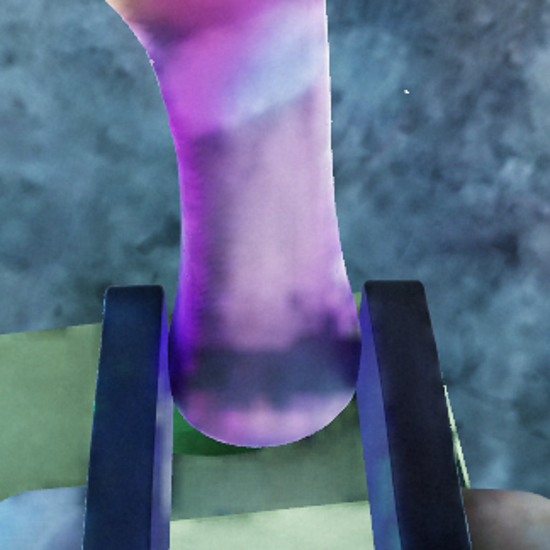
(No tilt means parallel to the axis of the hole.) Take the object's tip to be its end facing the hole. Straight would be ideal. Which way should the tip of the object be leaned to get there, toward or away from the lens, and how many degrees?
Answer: Toward the lens, 6.8°
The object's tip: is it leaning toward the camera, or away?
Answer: away
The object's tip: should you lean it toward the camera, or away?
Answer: toward
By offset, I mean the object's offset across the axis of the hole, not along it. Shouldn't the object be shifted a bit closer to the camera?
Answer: No
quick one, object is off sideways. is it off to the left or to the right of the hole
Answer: to the right
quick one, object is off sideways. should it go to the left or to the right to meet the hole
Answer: to the left
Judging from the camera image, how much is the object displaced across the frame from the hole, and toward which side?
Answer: 5.6 mm toward the right
